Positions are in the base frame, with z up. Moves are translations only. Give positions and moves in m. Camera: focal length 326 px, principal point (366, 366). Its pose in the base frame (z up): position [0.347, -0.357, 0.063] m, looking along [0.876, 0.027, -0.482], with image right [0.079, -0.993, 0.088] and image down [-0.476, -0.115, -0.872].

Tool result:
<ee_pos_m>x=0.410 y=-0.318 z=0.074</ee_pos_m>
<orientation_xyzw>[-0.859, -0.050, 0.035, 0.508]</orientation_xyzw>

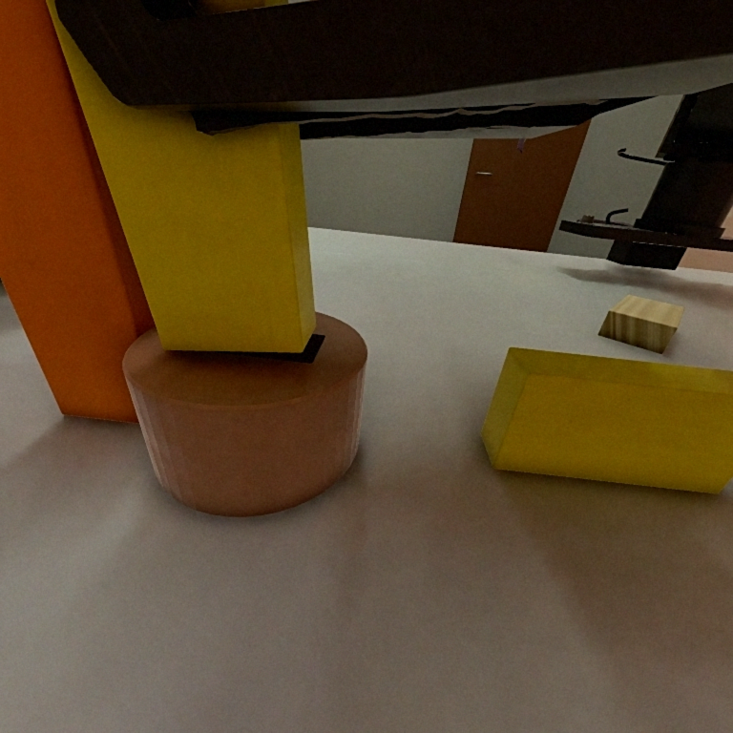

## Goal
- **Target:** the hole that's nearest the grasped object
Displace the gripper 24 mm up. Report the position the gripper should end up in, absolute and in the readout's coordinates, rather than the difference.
x=0.410 y=-0.318 z=0.098
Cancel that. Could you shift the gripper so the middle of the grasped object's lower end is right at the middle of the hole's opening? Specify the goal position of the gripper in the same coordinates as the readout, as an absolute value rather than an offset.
x=0.415 y=-0.319 z=0.071
